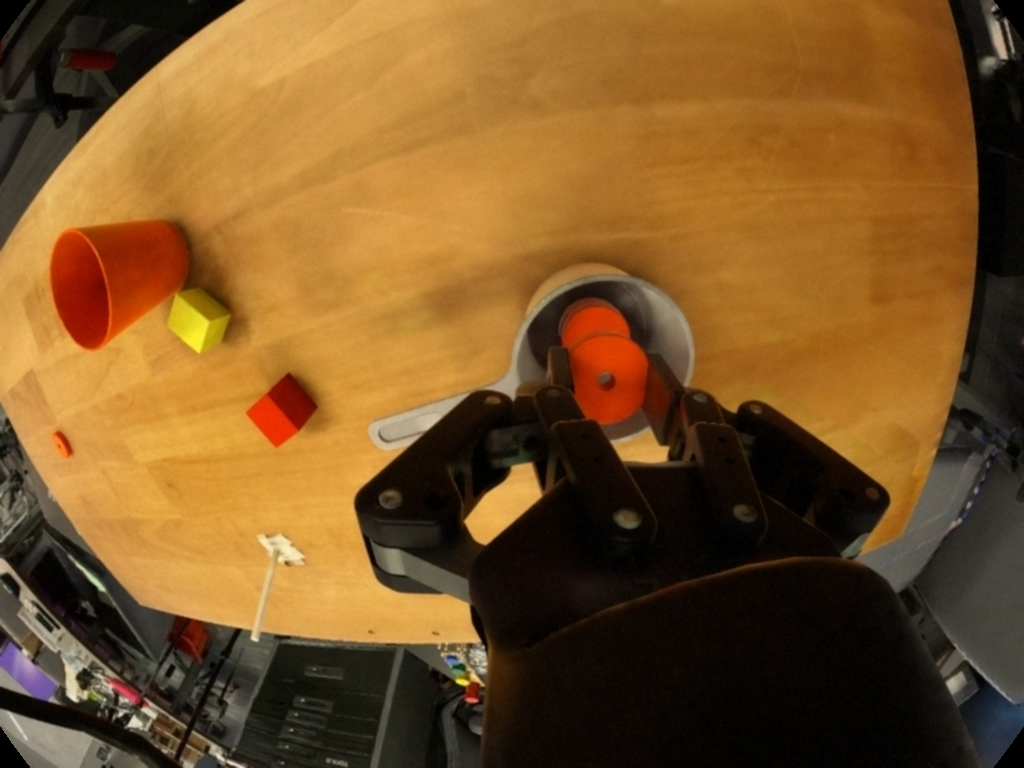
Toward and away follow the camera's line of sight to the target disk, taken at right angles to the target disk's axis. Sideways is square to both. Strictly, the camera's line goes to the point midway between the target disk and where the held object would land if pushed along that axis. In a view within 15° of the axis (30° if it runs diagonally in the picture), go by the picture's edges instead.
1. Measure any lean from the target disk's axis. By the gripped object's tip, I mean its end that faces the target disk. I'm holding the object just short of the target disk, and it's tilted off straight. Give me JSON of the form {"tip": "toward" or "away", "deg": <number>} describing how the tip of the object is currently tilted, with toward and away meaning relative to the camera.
{"tip": "away", "deg": 10}

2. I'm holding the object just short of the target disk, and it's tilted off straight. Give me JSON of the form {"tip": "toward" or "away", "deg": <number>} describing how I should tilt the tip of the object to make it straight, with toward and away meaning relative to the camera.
{"tip": "toward", "deg": 10}

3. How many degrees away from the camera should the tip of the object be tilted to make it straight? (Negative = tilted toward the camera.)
-10°

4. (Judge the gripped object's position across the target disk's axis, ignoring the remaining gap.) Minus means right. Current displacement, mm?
3.3 mm

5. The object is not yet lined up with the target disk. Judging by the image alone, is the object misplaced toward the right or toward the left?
Toward the left

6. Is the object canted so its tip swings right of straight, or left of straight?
Left

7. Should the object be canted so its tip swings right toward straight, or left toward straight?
Right

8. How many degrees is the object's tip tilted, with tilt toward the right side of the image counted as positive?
-5°

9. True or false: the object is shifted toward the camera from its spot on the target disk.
True
